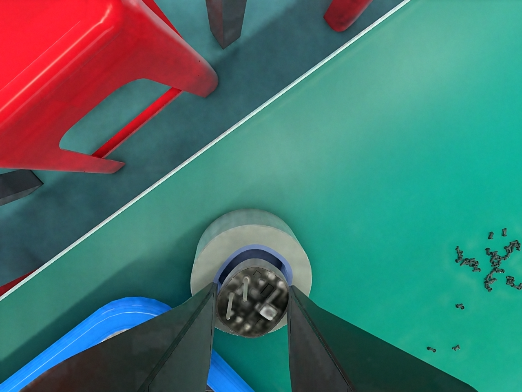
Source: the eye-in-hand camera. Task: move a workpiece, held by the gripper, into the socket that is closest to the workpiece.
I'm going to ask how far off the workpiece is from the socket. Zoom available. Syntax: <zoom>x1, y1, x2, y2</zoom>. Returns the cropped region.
<zoom>200, 230, 340, 370</zoom>
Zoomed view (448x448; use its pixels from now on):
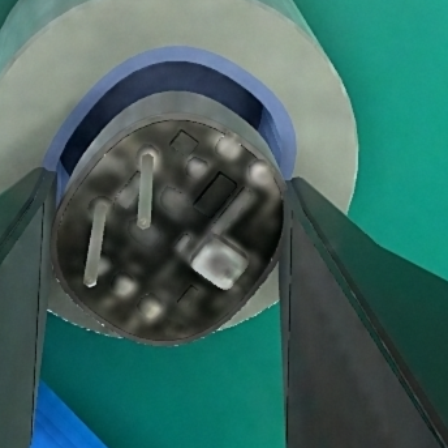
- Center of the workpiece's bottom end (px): (170, 192)
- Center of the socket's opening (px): (168, 171)
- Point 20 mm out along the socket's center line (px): (184, 261)
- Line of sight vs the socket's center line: 28°
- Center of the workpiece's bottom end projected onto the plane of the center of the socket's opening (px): (167, 176)
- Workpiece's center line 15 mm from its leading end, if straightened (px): (182, 262)

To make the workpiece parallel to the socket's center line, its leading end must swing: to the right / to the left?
Left

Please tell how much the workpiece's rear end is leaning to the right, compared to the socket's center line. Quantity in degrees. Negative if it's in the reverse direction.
-4

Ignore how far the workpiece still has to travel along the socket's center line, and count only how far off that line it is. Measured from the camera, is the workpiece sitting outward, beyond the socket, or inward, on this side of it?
Outward

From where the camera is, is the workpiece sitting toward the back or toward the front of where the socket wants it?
back

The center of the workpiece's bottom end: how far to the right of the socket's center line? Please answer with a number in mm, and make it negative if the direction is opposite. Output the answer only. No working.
-0.2

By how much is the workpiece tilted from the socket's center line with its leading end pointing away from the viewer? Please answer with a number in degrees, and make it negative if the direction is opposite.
5

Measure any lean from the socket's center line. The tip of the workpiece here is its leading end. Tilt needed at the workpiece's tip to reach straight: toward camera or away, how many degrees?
Toward, 5°
